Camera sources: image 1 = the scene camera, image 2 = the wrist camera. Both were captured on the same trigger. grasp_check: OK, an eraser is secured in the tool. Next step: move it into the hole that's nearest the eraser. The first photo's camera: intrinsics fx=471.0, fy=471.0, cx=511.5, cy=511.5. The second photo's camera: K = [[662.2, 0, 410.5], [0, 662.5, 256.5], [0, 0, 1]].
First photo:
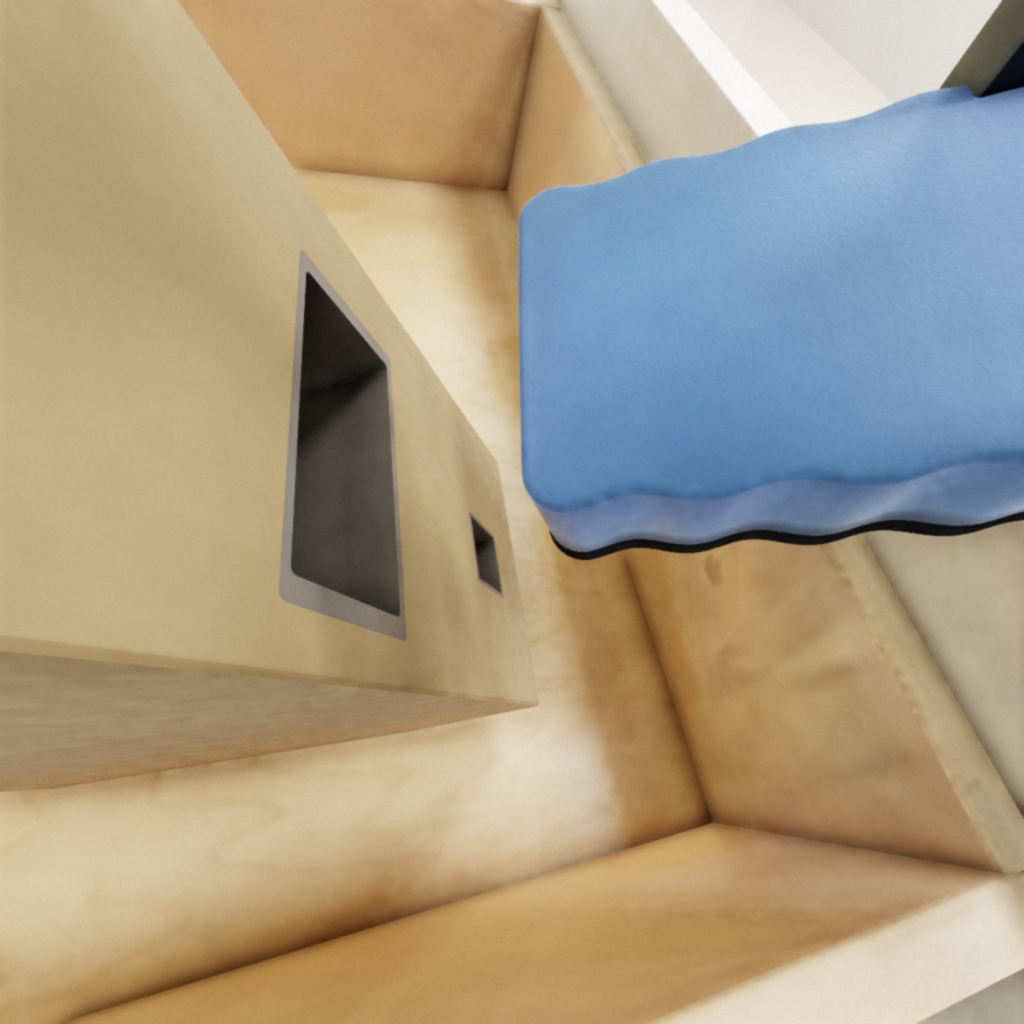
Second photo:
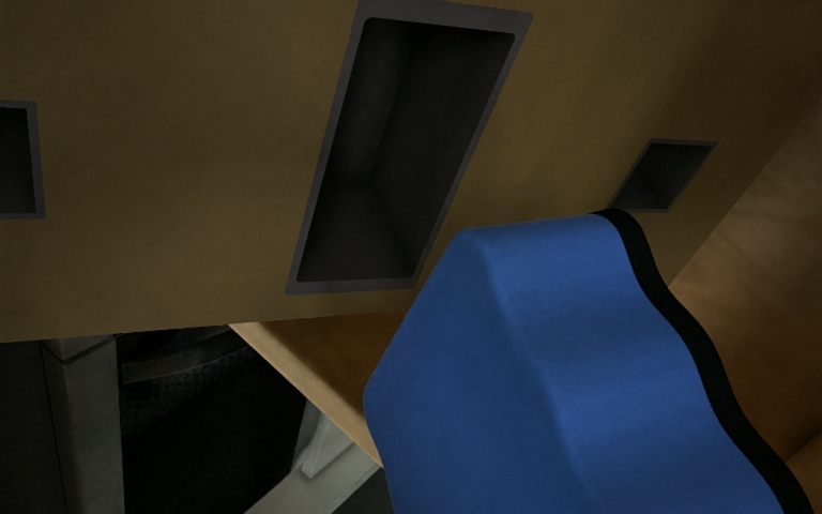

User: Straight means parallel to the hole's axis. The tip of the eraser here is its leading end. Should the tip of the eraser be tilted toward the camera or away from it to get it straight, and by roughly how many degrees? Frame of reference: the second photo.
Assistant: Away from the camera, 10.1°

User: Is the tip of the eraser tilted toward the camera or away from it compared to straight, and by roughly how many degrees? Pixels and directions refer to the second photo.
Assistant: Toward the camera, 10.1°

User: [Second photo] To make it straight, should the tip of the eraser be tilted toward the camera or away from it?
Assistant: The tip should be tilted 10.1° away from the camera.

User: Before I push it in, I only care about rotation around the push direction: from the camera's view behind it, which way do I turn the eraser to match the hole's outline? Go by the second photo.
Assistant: Clockwise

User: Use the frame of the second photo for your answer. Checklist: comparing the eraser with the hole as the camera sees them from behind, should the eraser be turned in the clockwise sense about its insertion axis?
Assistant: Yes

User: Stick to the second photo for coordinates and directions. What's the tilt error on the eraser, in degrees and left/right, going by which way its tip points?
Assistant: 3.8° right

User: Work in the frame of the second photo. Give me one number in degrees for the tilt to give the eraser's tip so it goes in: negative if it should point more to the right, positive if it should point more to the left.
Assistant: +3.8°
